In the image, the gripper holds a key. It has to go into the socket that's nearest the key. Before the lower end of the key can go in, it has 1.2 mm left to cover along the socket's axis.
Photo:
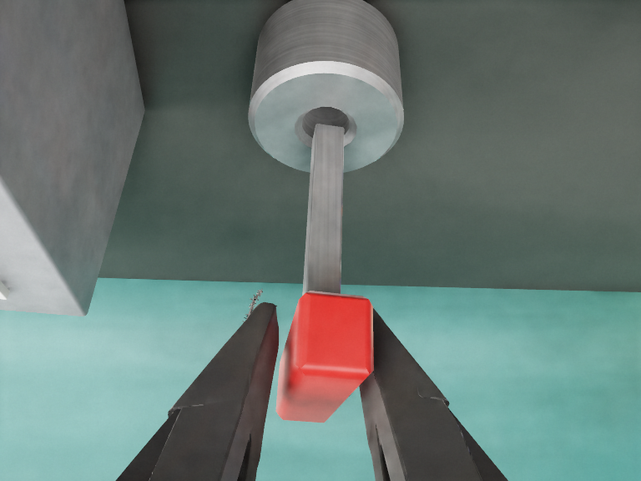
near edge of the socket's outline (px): x=326, y=108
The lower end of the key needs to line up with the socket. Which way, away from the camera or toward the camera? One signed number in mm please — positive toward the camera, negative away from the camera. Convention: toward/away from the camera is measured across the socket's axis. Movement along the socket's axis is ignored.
0.3
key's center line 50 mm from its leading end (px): x=320, y=297
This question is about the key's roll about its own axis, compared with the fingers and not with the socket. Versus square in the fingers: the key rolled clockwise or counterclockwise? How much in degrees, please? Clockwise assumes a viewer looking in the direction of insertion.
clockwise, 8.7°
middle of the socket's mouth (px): x=325, y=129
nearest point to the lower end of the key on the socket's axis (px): x=325, y=132
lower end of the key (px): x=328, y=133
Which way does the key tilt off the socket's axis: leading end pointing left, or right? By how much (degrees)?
right, 0.8°
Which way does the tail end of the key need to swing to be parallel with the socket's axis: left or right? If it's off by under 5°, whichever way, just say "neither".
neither
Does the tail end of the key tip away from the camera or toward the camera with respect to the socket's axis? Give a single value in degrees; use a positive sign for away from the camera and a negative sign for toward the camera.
1.0
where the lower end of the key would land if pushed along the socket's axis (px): x=328, y=130
